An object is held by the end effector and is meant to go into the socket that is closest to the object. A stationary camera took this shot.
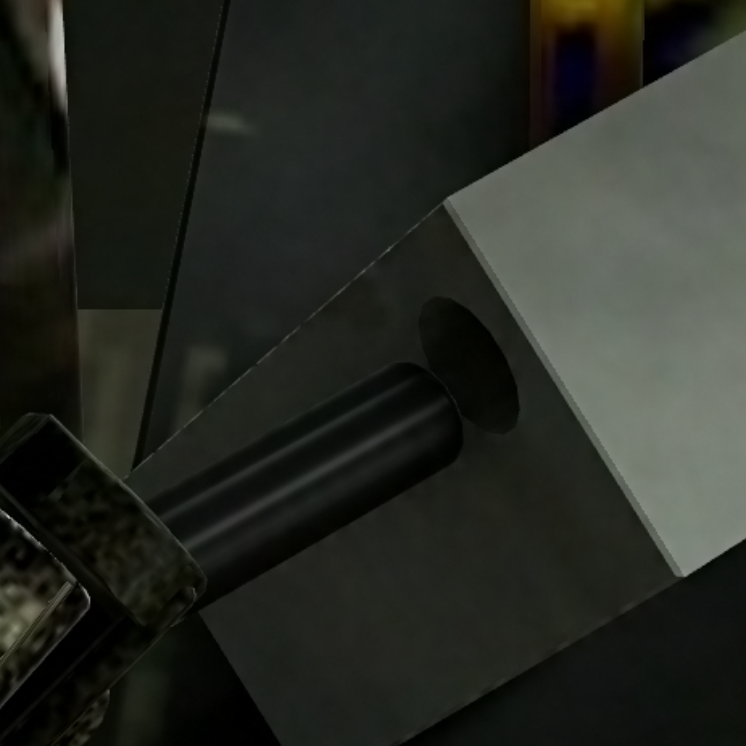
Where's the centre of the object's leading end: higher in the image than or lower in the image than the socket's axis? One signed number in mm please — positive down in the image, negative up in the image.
2
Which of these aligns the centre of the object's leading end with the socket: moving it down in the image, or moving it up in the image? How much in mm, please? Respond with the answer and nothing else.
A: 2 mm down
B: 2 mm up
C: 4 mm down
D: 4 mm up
B
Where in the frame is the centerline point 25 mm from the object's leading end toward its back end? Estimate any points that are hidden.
(219, 529)
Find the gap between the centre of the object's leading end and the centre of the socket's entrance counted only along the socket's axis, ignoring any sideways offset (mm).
4 mm
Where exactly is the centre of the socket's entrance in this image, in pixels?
(468, 365)
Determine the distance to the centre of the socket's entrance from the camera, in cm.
39.8 cm
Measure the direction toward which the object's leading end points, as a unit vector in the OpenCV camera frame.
[0.74, -0.43, 0.52]
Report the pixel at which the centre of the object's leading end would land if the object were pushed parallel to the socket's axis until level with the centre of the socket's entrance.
(467, 387)
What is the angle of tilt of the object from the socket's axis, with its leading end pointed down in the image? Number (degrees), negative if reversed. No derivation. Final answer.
0.8
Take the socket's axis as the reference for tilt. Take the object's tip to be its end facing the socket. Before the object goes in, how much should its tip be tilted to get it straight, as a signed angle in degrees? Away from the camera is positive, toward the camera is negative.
-1.9°
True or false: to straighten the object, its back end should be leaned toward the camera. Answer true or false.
false
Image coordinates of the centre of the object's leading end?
(434, 406)
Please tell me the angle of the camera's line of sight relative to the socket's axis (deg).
62.1°
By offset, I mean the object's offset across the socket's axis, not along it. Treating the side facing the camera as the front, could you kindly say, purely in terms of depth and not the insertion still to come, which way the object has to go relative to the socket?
Toward the front
